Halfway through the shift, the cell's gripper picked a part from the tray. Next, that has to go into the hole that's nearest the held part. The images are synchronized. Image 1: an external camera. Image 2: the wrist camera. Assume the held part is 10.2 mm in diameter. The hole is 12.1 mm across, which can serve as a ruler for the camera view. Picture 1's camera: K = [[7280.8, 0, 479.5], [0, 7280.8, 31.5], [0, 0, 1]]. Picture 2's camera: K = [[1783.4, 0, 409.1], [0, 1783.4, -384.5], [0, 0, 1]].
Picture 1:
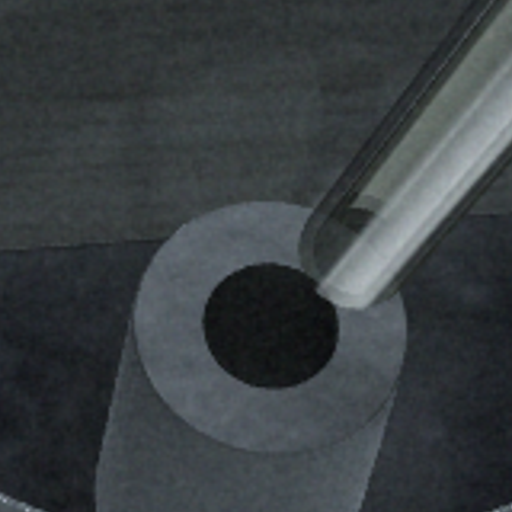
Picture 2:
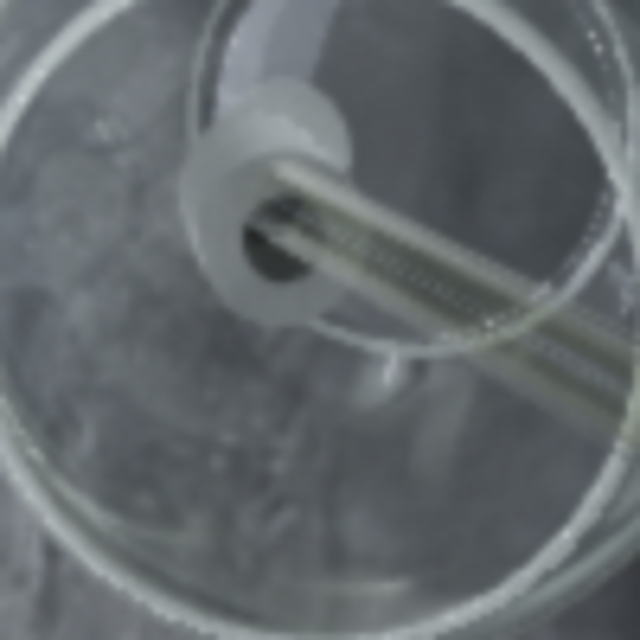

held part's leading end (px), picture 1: [356, 251]
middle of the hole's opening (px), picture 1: [270, 325]
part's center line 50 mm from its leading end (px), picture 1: [440, 148]
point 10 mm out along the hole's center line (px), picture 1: [282, 280]
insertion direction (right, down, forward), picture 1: [-0.13, 0.43, 0.89]
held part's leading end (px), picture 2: [279, 199]
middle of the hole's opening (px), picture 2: [285, 238]
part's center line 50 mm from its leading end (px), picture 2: [441, 289]
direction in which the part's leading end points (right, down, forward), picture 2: [-0.43, 0.09, 0.90]
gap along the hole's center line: 8.9 mm
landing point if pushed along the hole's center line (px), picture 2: [271, 187]
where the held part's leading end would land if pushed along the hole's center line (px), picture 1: [344, 291]
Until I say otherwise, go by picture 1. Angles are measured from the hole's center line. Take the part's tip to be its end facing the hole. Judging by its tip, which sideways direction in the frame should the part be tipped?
Right
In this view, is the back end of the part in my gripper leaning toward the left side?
No
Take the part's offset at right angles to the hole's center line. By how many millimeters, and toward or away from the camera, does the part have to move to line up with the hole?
5.1 mm toward the camera.
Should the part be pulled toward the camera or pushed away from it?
pulled
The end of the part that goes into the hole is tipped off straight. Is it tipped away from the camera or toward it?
away
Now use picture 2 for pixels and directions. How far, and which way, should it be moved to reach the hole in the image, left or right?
2.1 mm right
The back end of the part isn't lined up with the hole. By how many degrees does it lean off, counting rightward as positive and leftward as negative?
+14.1°
